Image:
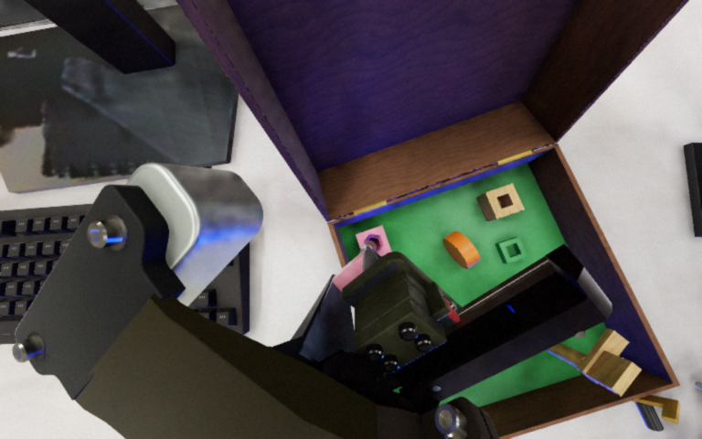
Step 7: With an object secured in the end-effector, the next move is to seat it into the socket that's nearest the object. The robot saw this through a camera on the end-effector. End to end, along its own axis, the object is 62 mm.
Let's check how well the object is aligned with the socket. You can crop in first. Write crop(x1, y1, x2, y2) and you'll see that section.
crop(320, 210, 420, 310)
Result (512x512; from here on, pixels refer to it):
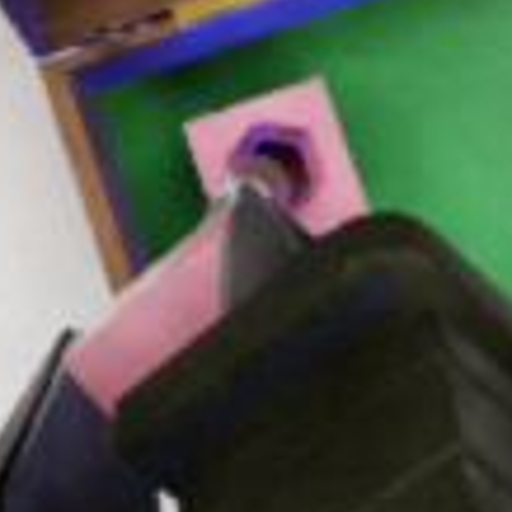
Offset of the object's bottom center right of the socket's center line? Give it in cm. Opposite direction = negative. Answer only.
-0.33
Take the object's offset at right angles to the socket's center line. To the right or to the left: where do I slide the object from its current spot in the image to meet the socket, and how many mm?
To the right, 3.3 mm
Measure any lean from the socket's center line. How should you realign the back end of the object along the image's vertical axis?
Tilt it up
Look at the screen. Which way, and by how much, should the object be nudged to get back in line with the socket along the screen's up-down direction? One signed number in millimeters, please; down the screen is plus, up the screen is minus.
-2.8 mm
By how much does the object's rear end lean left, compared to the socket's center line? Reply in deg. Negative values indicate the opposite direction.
11
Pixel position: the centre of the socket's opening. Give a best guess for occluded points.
(275,169)
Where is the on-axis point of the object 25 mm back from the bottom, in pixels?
(227,233)
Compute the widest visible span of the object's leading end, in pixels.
66
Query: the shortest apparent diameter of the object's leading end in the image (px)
61
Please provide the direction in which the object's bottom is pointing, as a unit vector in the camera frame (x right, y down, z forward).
[0.26, -0.20, 0.95]
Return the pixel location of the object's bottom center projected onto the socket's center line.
(276,168)
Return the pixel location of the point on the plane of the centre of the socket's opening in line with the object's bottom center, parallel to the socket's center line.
(257,185)
